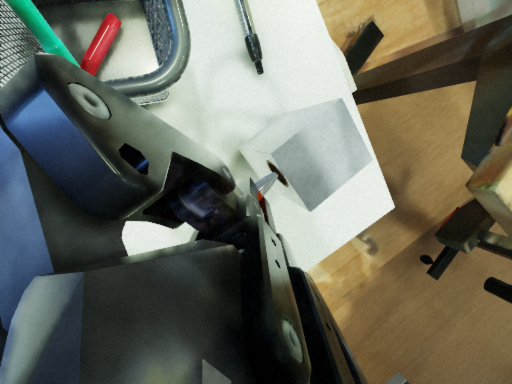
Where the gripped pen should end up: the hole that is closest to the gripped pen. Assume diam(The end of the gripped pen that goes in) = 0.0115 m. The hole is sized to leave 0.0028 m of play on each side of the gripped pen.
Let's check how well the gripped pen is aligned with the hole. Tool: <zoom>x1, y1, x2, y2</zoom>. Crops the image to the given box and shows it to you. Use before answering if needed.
<zoom>230, 130, 330, 230</zoom>
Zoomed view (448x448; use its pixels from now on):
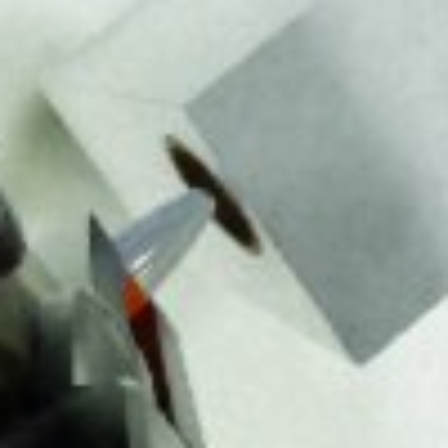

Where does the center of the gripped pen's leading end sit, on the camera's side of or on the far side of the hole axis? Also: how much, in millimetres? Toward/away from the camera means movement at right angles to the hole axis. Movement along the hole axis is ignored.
Unclear from this view: somewhere between 8 mm to the camera's side and 4 mm to the far side. A closer look or another angle would help.

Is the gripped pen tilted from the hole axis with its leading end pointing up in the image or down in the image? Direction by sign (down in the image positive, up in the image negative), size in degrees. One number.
-3

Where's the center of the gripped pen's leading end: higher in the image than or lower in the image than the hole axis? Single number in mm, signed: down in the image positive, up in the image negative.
0

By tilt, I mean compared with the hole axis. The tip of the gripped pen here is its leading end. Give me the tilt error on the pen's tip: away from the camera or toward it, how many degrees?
Away from the camera, 9°
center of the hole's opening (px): (211, 196)
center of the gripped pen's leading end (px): (205, 198)
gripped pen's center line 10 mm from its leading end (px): (152, 247)
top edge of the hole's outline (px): (171, 146)
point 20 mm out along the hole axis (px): (94, 290)
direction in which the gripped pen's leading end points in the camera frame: [0.72, -0.65, 0.25]
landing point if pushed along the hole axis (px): (210, 194)
